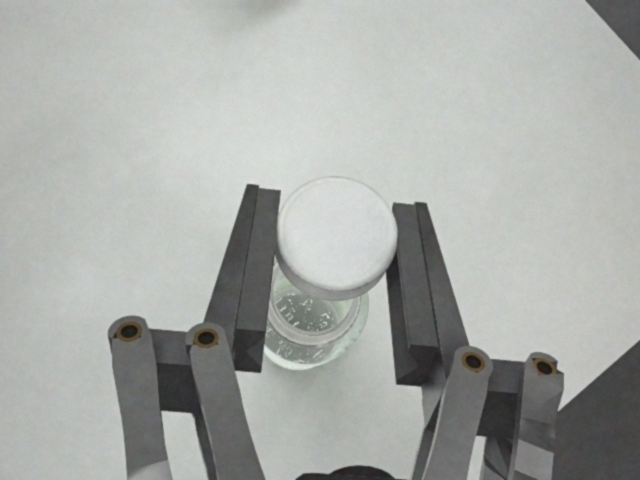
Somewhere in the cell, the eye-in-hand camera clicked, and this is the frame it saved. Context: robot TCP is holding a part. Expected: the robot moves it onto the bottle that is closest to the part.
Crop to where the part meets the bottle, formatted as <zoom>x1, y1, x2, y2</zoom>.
<zoom>220, 140, 480, 400</zoom>
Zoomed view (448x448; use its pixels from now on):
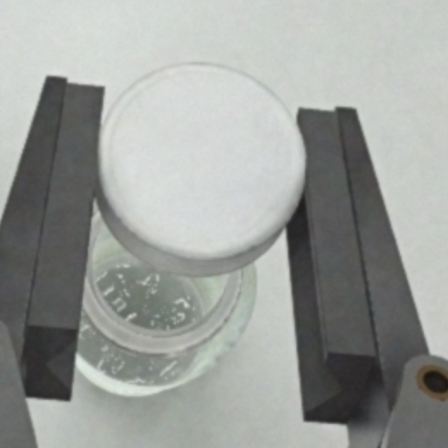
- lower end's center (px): (195, 178)
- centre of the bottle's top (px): (161, 260)
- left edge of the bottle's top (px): (84, 260)
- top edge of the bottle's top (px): (161, 185)
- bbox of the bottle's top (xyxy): [85, 186, 236, 337]
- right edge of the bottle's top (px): (237, 261)
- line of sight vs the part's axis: 20 degrees
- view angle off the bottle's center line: 9 degrees
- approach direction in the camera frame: [-0.07, 0.23, 0.97]
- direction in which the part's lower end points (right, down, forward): [-0.09, 0.33, 0.94]
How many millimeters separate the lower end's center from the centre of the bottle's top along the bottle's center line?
Can't tell exactly when looking along the axis: probably 14 to 37 mm. A side view would help.
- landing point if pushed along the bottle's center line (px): (181, 210)
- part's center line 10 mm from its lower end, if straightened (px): (200, 165)
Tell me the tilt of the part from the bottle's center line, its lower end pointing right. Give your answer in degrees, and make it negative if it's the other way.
-1
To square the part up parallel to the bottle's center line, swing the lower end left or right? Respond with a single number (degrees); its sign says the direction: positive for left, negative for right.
-1
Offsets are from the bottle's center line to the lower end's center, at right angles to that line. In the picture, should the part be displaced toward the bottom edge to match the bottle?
Yes
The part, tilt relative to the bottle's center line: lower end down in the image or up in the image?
down
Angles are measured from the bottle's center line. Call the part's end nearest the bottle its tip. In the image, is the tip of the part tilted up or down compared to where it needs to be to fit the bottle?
down
